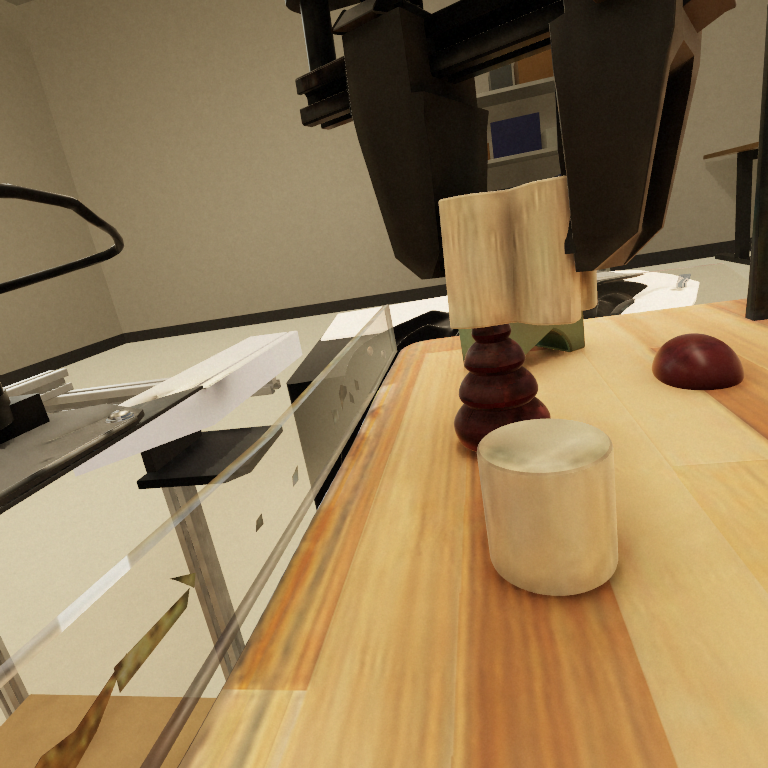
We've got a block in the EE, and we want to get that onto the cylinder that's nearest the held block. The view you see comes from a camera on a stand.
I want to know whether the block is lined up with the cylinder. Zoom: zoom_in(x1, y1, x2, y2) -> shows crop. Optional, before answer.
zoom_in(350, 160, 750, 560)
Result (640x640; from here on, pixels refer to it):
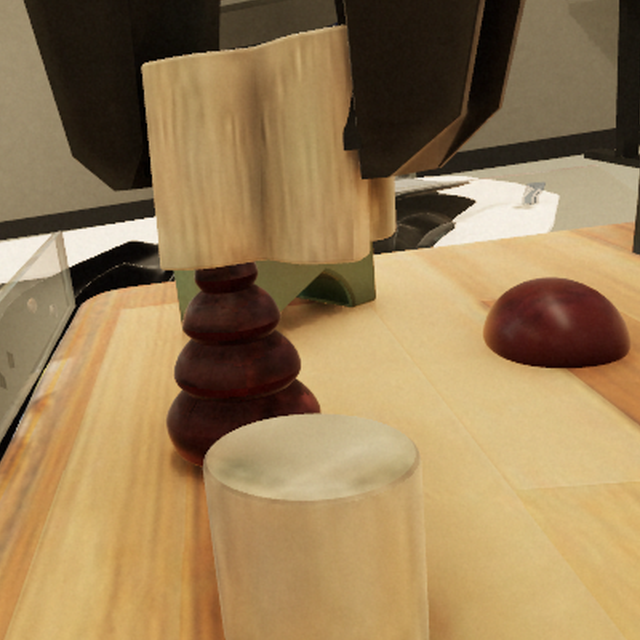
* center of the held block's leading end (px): (282, 250)
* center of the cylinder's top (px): (306, 451)
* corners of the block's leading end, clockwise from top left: (155, 271), (225, 241), (399, 231), (360, 263)
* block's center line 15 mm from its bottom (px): (274, 130)
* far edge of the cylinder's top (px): (303, 411)
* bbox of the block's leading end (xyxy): [155, 231, 399, 271]
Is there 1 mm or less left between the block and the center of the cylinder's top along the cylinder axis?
no
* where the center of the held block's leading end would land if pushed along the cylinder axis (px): (300, 455)
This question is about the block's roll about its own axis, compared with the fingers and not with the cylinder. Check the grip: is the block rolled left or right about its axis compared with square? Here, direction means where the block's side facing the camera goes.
right
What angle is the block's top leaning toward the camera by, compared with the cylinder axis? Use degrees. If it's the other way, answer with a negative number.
-4
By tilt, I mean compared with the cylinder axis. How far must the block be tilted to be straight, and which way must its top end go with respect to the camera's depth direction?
4 degrees, top end toward the camera
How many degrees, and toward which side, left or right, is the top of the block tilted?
2 degrees, right
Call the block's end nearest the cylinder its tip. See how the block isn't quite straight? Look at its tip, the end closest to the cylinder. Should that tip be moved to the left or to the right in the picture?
Right
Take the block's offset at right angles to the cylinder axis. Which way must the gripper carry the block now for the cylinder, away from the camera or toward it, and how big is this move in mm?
Away from the camera, 1.4 mm.
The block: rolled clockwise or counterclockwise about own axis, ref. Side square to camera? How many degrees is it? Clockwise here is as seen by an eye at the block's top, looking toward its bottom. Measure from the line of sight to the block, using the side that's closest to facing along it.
16° clockwise
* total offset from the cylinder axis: 1.6 mm
